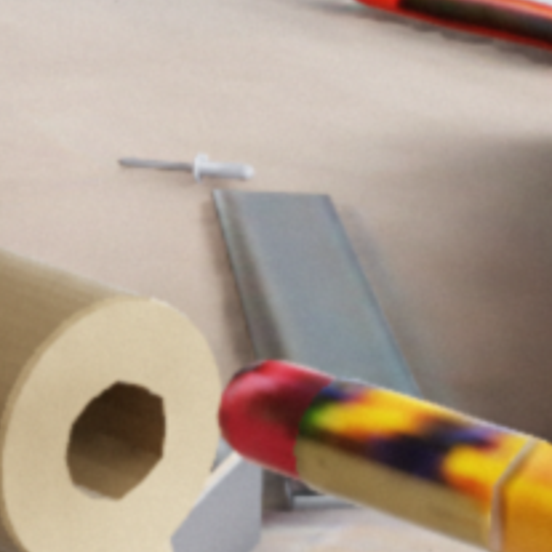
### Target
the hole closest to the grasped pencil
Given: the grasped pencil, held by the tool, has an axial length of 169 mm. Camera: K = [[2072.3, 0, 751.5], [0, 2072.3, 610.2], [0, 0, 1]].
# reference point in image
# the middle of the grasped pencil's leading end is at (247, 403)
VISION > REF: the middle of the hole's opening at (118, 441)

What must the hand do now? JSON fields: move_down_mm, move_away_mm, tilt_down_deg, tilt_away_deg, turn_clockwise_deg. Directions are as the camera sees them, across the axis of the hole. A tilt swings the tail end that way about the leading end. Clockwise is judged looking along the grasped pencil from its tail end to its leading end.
{"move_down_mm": 5.6, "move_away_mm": 2.9, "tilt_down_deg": 0, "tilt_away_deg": -1, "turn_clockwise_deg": 0}
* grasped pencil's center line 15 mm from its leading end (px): (423, 466)
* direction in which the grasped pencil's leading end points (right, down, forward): [-0.86, -0.31, 0.41]
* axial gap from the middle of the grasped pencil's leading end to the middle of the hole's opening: 12.2 mm
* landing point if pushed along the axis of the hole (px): (118, 356)
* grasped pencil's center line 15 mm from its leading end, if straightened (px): (420, 466)
